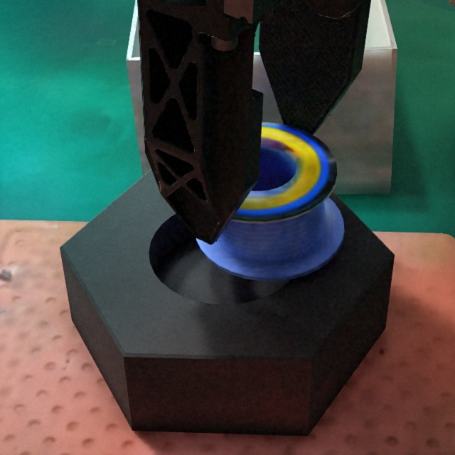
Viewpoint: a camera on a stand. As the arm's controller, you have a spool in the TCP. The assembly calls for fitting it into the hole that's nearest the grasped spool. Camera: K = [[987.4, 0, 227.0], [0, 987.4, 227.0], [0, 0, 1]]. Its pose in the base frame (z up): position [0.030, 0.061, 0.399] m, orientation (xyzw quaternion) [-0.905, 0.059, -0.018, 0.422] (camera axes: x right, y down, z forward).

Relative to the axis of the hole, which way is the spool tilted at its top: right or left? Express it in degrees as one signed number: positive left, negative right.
1
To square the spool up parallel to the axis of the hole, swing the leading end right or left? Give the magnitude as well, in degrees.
left, 1°
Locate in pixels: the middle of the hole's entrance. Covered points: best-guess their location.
(225, 249)
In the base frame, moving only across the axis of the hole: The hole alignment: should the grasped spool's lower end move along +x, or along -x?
-x
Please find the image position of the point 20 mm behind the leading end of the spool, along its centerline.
(268, 173)
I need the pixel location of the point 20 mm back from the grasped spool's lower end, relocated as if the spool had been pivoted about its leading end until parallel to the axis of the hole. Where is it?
(270, 173)
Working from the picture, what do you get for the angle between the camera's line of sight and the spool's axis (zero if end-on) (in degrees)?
50°
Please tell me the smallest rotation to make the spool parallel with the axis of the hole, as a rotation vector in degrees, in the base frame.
[0, 1, 0]
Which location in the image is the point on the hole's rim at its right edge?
(304, 249)
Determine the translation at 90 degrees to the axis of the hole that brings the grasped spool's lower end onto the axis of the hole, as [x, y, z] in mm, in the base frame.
[-13.2, -4.9, 0.0]
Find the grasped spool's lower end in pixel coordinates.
(269, 229)
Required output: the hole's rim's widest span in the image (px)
154 px
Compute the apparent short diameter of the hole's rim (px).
104 px
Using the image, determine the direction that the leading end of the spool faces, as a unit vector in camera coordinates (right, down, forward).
[0.04, 0.77, 0.64]
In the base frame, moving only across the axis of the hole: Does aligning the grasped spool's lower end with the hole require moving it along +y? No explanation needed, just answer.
no
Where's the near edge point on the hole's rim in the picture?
(224, 304)
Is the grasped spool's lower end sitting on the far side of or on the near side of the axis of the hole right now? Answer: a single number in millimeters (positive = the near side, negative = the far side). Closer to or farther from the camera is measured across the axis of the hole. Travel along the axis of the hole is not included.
-7
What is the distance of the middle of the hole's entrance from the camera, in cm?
27.9 cm
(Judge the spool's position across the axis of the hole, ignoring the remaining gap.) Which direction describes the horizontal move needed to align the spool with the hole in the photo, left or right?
Left
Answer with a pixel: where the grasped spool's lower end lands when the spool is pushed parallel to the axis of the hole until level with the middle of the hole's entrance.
(269, 233)
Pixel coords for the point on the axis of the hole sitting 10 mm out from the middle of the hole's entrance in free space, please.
(225, 222)
